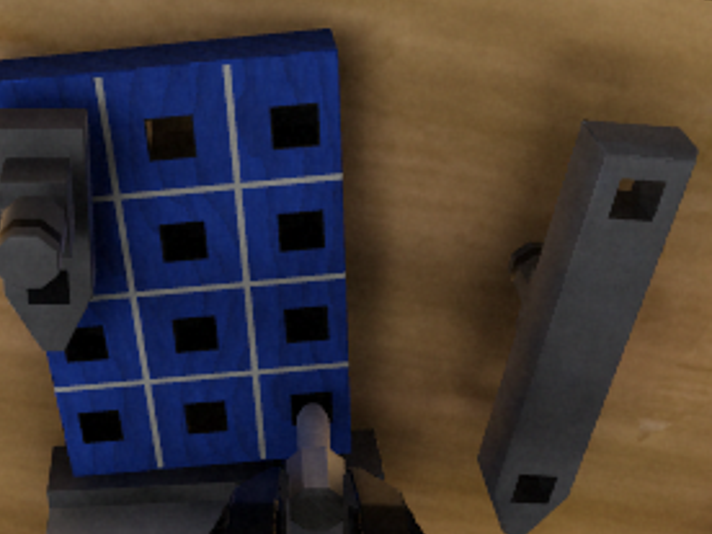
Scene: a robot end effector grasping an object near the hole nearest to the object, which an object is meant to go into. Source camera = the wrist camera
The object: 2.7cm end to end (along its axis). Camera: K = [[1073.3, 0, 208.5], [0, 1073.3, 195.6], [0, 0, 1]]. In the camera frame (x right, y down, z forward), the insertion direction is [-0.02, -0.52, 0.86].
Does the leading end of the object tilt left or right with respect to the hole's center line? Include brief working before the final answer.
Leading end at [312, 409]
20 mm back along its center line: [315, 484]
If it were straight, that would be at [323, 483]
The difference has a component of 7.7 px left
At about 5.34 px/mm, that's 7.7 / 5.34 = 1.4 mm
Its tail end leans asin(1.4 / 20) = 4° that way, so its leading end points right
So: right
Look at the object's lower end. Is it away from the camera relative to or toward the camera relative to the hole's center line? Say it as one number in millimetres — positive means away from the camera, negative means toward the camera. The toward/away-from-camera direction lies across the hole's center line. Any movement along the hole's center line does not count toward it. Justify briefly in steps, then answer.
Leading end at [312, 409], hole at [311, 408]
Gap along the axis ≈ 3.0 mm
Pushed straight in, it lands at [310, 399]
Its miss has a component of 9.0 px toward the camera
Scale that way ≈ 3.63 px/mm
Offset = 9.0 / 3.63 = 2.5 mm
So: -2.5
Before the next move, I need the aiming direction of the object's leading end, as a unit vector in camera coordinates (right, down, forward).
[0.05, -0.53, 0.85]
